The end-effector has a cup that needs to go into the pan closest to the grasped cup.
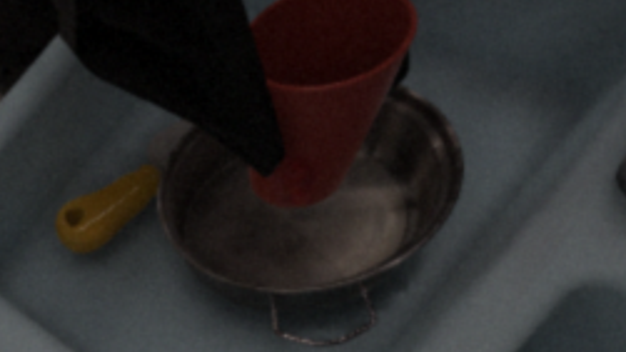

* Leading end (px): [295, 175]
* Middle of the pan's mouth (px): [292, 176]
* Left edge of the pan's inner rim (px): [163, 178]
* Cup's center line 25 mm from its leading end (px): [305, 124]
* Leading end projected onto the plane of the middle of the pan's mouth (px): [294, 180]
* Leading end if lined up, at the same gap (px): [293, 171]
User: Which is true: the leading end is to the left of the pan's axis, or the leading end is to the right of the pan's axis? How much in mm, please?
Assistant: 0.9 mm right
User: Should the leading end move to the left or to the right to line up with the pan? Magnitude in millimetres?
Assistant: 0.9 mm left
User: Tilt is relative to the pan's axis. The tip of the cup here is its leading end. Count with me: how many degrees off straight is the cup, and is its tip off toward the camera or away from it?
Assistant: 3 degrees, toward the camera.
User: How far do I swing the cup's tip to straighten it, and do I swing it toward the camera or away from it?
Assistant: 3°, away from the camera
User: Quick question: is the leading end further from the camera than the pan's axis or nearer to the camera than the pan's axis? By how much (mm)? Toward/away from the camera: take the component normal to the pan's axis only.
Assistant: 1.7 mm nearer
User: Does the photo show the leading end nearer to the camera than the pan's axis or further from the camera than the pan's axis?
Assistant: Nearer
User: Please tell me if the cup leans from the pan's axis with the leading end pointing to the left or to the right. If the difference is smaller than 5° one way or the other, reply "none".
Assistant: none
